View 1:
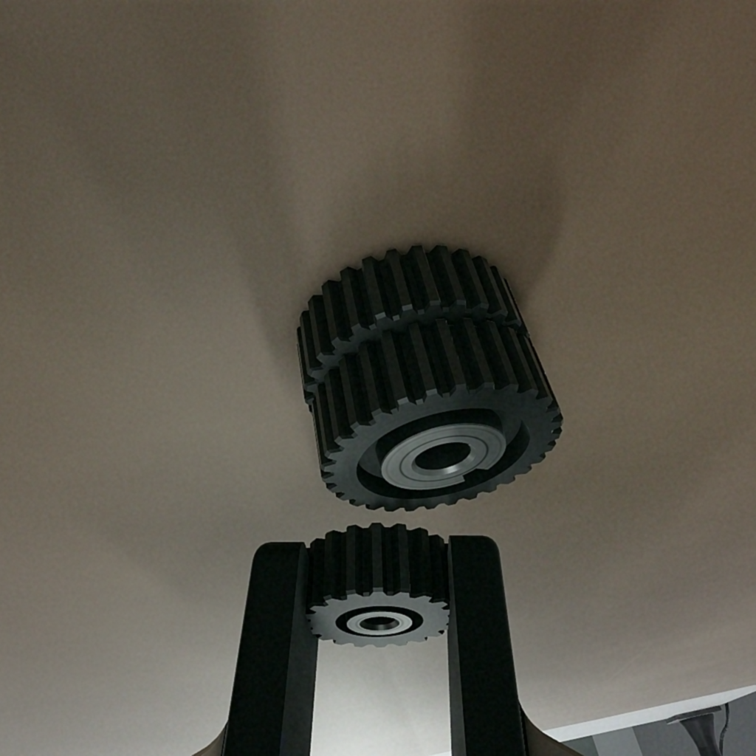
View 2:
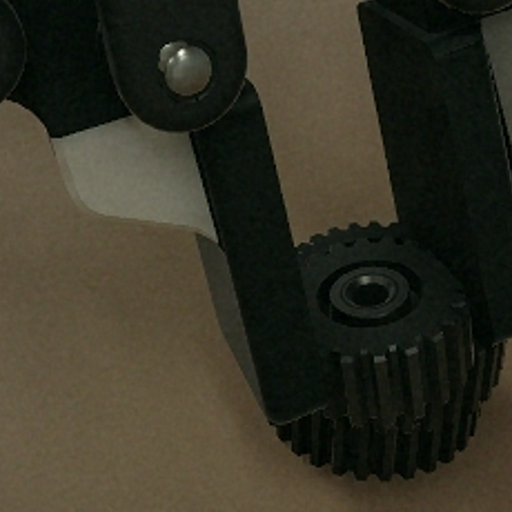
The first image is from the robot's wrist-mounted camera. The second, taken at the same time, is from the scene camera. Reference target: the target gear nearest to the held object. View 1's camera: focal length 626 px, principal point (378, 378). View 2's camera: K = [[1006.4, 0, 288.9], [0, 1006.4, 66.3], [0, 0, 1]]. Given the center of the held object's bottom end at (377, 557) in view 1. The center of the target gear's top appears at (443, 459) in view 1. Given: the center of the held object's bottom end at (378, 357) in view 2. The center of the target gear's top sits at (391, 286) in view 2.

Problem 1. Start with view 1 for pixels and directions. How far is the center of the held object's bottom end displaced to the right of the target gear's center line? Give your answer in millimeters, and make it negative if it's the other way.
-12.0
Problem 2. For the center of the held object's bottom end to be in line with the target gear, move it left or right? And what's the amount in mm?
right, 12.0 mm
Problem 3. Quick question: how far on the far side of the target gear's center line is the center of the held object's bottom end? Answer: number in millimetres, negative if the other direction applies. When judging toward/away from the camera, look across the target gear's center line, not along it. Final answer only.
16.1
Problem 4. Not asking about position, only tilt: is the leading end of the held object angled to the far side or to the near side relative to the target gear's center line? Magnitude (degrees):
far side, 6°
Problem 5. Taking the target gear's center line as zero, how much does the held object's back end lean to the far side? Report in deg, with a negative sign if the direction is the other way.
-6
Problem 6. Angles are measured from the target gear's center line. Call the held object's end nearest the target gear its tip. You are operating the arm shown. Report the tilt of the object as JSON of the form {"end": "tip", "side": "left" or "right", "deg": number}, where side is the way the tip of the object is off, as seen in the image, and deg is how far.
{"end": "tip", "side": "right", "deg": 8}
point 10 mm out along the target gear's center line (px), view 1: (463, 530)
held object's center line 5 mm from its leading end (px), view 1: (378, 590)
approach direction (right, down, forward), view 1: [-0.18, -0.80, 0.58]
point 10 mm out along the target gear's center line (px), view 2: (396, 226)
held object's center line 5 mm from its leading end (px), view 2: (373, 323)
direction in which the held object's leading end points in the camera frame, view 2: [0.15, 0.90, 0.41]
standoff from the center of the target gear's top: 5.3 mm
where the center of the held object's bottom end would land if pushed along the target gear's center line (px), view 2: (375, 390)
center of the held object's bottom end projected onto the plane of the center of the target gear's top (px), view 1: (371, 524)
